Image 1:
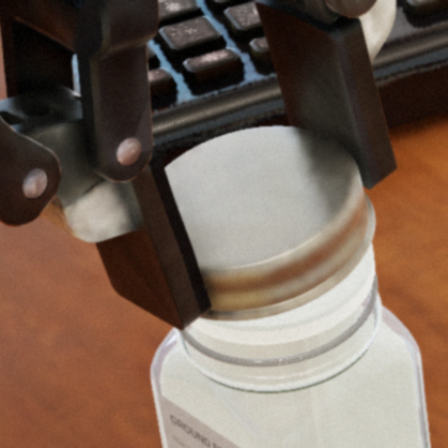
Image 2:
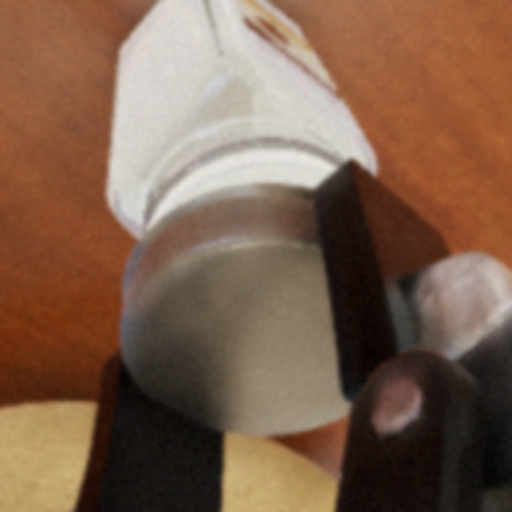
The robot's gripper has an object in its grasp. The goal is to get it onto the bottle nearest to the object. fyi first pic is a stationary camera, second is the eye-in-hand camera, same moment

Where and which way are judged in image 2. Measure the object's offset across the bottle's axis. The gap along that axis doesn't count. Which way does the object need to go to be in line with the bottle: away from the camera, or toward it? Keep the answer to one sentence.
It needs to go toward the camera.
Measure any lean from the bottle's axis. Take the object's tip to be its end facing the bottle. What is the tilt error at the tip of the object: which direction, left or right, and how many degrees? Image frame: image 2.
Right, 7°
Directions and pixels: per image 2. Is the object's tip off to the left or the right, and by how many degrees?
The right, 7°
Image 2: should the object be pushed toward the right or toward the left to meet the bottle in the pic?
toward the right
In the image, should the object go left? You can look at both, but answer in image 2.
No
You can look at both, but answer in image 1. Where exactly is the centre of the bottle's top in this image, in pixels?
(269, 257)
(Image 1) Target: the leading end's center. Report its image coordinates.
(260, 243)
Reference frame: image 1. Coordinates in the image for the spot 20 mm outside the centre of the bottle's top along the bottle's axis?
(257, 174)
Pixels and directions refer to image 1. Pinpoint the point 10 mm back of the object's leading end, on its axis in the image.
(248, 202)
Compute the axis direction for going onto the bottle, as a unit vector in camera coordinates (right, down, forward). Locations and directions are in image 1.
[0.06, 0.76, 0.65]
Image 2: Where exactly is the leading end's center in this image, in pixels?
(263, 298)
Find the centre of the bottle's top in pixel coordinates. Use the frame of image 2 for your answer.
(265, 269)
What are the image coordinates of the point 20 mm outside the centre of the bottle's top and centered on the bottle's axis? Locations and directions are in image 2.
(286, 359)
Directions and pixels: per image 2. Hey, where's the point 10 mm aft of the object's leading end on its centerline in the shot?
(265, 344)
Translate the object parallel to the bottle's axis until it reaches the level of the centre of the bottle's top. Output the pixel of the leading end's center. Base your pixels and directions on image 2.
(259, 278)
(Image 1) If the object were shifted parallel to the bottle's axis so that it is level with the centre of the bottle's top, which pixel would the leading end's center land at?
(263, 263)
